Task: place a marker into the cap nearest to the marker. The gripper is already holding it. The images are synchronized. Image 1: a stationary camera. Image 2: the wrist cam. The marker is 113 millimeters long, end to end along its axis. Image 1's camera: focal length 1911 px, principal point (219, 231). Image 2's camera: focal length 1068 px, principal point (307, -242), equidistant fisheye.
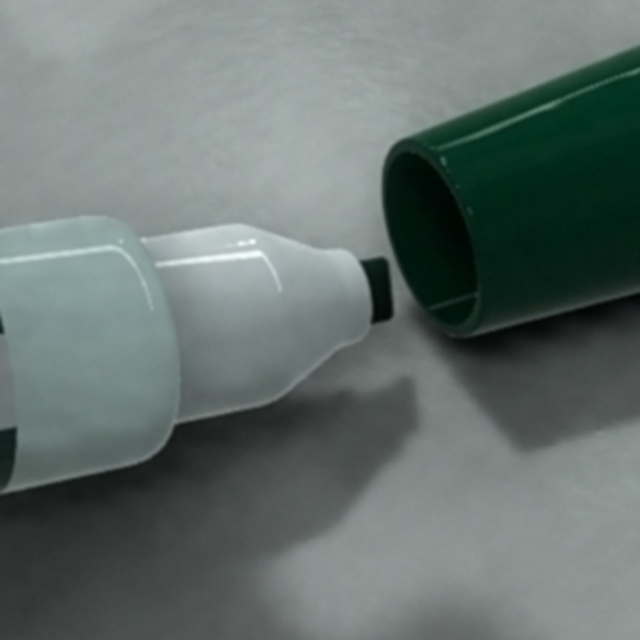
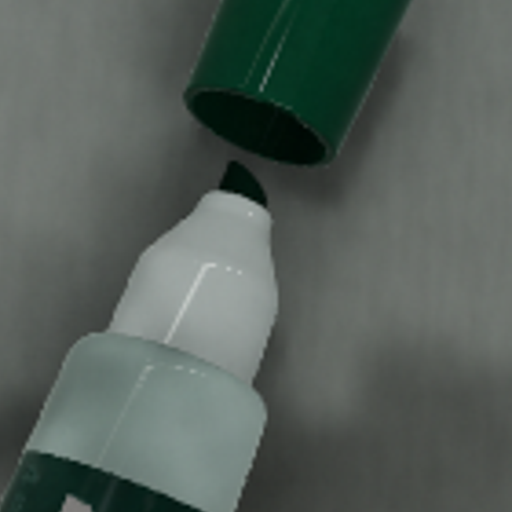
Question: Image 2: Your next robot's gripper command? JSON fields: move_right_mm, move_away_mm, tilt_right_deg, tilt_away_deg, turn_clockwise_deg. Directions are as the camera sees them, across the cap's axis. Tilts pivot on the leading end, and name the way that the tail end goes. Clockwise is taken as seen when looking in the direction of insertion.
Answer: {"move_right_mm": -0.1, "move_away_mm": -2.6, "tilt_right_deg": -3, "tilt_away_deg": 9, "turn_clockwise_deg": 0}
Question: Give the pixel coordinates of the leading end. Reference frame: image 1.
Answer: (398, 283)
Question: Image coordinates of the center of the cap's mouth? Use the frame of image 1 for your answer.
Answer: (429, 238)
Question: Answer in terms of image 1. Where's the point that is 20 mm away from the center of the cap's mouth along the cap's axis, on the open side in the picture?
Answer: (183, 319)
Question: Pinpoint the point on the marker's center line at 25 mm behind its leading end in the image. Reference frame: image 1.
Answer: (84, 342)
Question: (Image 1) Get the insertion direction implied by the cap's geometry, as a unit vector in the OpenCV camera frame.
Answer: [0.91, -0.28, 0.31]
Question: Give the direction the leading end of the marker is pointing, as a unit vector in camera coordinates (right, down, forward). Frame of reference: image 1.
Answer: [0.90, -0.15, 0.40]
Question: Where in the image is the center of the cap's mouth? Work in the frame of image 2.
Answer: (257, 129)
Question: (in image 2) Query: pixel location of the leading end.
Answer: (243, 165)
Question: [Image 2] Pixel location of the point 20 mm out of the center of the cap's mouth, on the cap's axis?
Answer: (170, 320)
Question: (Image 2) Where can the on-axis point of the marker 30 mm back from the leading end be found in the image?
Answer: (127, 455)
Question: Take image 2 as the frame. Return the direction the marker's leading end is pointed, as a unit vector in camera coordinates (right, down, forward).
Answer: [0.28, -0.60, 0.75]
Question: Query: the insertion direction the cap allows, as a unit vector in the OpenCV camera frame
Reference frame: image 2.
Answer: [0.36, -0.69, 0.63]
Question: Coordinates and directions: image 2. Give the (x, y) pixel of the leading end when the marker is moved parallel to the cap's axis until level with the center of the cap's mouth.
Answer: (255, 138)
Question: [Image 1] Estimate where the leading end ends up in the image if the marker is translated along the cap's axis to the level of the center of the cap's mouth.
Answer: (435, 271)
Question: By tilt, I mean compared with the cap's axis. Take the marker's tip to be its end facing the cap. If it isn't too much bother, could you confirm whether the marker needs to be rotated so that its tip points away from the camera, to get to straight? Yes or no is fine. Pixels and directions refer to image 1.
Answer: No
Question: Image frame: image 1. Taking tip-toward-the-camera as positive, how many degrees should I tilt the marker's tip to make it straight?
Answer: 6.3 degrees
